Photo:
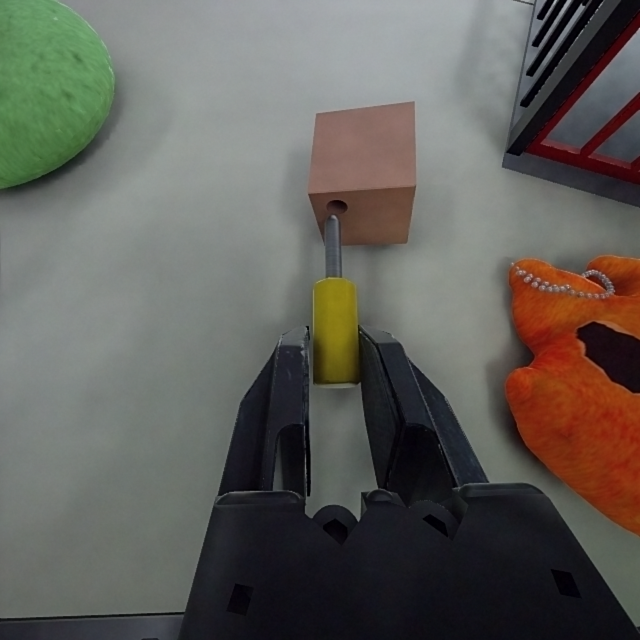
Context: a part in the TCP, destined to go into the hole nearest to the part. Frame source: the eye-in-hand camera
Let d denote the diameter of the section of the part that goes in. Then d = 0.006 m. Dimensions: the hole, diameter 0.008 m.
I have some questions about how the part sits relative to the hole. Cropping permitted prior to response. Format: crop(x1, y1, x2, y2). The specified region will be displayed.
crop(310, 170, 440, 300)
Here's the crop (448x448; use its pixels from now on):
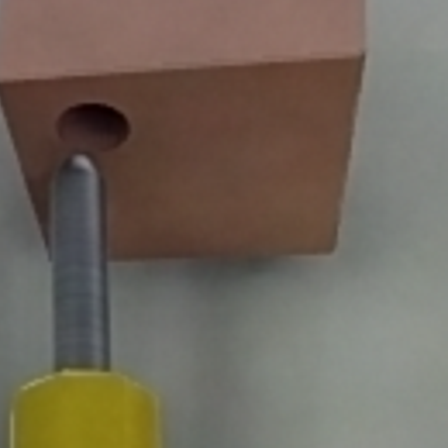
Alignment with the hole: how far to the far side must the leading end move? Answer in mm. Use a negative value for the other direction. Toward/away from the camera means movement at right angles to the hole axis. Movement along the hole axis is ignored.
-3.0
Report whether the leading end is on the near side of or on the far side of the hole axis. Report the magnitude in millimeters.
far side, 3.0 mm
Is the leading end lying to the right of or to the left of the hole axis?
left
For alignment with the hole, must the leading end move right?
yes
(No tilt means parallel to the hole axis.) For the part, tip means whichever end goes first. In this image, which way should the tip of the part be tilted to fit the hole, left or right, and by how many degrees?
Right, 4.7 degrees
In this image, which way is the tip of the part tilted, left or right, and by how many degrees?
Left, 4.7 degrees
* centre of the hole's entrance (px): [92, 128]
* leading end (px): [77, 165]
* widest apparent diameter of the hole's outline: 75 px
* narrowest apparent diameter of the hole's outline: 49 px
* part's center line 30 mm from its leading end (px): [83, 417]
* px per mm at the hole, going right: 9.4
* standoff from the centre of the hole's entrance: 2.5 mm
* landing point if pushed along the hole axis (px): [79, 145]
